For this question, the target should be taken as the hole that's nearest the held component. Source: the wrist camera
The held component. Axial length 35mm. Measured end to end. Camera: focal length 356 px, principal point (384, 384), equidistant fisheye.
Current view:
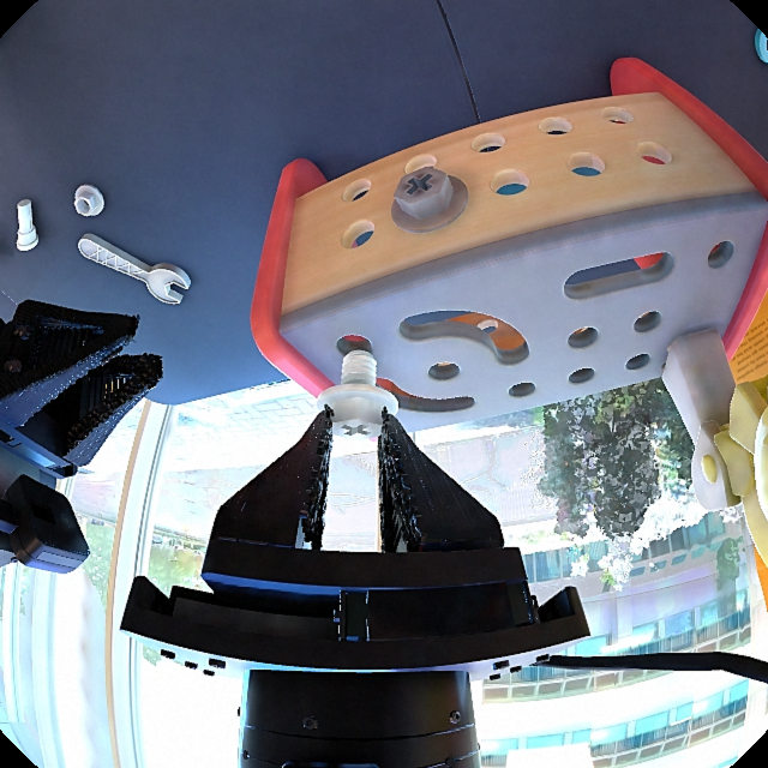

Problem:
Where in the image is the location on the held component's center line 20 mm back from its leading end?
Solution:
(356, 397)

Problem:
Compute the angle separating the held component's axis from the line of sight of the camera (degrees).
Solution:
55.6 deg

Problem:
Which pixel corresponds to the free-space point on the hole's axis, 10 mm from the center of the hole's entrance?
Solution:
(352, 365)

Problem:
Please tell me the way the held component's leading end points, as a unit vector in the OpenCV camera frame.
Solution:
[0.01, -0.86, 0.51]

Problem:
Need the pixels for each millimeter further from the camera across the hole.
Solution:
1.4

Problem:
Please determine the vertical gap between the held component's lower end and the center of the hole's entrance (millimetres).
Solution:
2.3 mm

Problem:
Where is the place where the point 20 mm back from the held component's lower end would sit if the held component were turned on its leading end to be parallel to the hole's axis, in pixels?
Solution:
(356, 397)

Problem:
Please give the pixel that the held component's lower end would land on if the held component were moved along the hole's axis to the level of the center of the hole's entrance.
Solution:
(359, 354)

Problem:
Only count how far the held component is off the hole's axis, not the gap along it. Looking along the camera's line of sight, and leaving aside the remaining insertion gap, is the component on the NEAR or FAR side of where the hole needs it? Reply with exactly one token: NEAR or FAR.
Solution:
FAR

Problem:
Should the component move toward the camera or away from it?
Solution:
toward

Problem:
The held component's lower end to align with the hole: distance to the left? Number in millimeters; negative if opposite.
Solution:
2.5

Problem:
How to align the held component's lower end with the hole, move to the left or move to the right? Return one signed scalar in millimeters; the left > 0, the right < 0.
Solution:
2.5

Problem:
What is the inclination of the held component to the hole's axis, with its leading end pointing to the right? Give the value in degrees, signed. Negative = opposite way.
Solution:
-0.1

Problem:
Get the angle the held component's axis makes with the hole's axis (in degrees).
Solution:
0.6 deg
